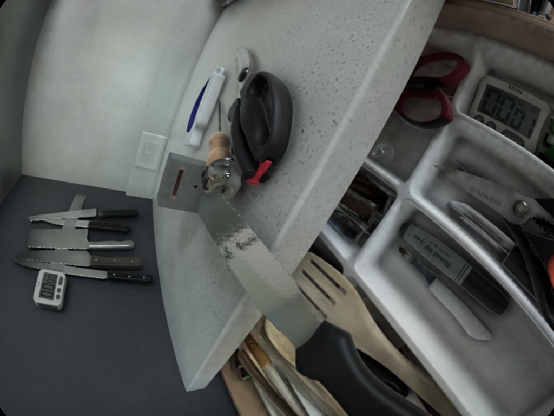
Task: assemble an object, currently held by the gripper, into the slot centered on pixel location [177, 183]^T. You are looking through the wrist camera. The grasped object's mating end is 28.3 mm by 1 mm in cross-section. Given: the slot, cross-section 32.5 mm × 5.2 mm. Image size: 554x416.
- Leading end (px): [203, 196]
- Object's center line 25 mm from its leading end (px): [214, 211]
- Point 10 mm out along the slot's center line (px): [178, 186]
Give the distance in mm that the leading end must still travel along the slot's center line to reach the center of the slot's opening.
Can't tell exactly at this size: probably 38 to 66 mm. A closer look would help.
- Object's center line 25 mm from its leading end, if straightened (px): [211, 209]
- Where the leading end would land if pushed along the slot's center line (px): [191, 173]
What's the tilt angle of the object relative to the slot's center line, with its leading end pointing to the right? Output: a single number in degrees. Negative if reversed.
-4
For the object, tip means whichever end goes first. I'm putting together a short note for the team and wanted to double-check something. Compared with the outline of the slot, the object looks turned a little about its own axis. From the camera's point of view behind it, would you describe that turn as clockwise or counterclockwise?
Clockwise
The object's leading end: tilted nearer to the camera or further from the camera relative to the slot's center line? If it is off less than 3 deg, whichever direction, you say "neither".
Nearer
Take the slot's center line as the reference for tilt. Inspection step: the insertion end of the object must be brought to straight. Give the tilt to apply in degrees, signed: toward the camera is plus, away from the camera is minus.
-7°
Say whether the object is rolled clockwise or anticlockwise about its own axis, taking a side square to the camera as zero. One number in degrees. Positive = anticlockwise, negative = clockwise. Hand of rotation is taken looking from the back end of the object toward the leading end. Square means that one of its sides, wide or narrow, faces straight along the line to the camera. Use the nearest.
23
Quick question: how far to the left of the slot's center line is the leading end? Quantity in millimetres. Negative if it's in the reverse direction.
-19
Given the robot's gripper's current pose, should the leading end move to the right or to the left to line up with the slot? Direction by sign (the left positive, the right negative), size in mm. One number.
19
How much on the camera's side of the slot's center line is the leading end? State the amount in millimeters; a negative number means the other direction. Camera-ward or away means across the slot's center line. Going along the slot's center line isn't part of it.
4
